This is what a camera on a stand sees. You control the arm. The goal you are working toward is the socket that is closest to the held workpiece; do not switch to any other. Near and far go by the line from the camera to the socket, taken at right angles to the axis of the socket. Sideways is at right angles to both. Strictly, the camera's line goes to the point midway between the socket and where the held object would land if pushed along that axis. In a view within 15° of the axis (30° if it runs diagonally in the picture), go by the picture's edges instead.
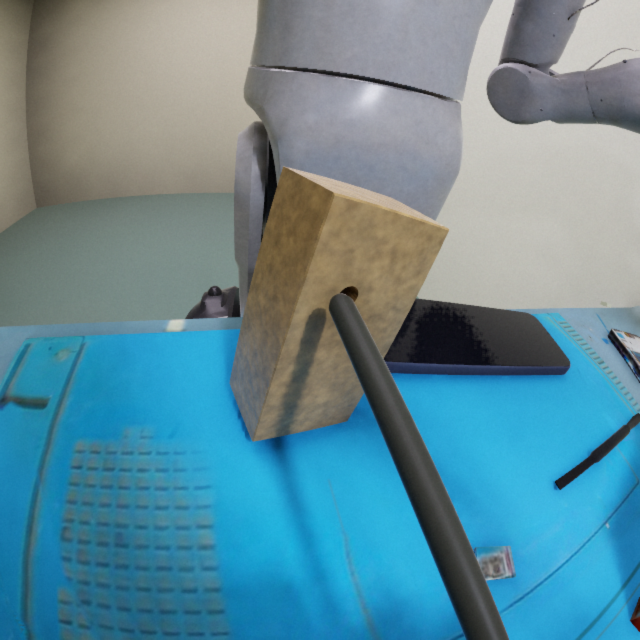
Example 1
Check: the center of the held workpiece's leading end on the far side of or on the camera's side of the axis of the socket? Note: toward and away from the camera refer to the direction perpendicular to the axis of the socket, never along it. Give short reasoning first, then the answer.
Leading end at (337, 298), socket at (347, 297)
Gap along the axis ≈ 7.0 mm
Pushed straight in, it lands at (324, 283)
Its miss has a component of 25.6 px towards the camera
Scale that way ≈ 2.54 px/mm
Offset = 25.6 / 2.54 = 10.1 mm
Answer: Camera's side

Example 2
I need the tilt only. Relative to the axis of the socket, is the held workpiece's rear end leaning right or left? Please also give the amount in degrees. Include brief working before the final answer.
Leading end at (337, 298)
50 mm back along its center line: (428, 496)
If it were straight, that would be at (481, 462)
The difference has a component of 61.5 px left
At about 5.97 px/mm, that's 61.5 / 5.97 = 10.3 mm
Its rear end leans asin(10.3 / 50) = 12° that way, so its leading end points right
Answer: 12 degrees left

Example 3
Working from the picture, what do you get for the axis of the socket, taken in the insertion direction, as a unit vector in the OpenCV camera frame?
[-0.45, -0.58, 0.67]

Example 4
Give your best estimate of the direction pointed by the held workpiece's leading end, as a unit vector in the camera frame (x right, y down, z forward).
[-0.27, -0.70, 0.66]
